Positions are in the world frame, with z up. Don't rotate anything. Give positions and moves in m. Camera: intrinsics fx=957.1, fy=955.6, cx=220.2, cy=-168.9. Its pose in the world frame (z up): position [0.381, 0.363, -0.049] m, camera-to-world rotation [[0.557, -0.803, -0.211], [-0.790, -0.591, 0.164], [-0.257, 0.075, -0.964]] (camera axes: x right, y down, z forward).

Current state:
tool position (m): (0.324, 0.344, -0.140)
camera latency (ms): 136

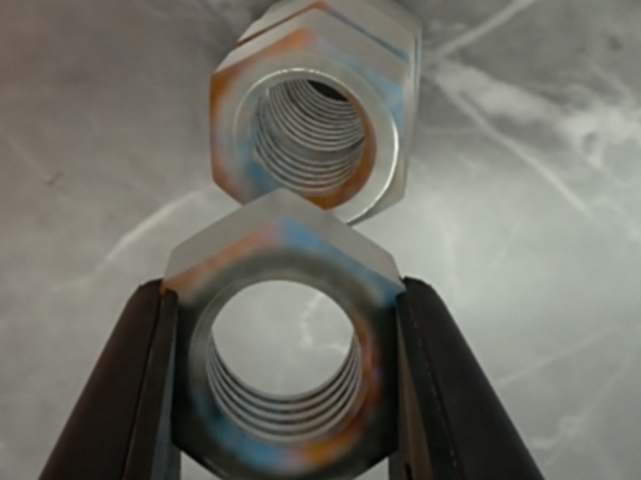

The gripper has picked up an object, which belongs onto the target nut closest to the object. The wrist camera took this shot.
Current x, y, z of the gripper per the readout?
(0.324, 0.344, -0.140)
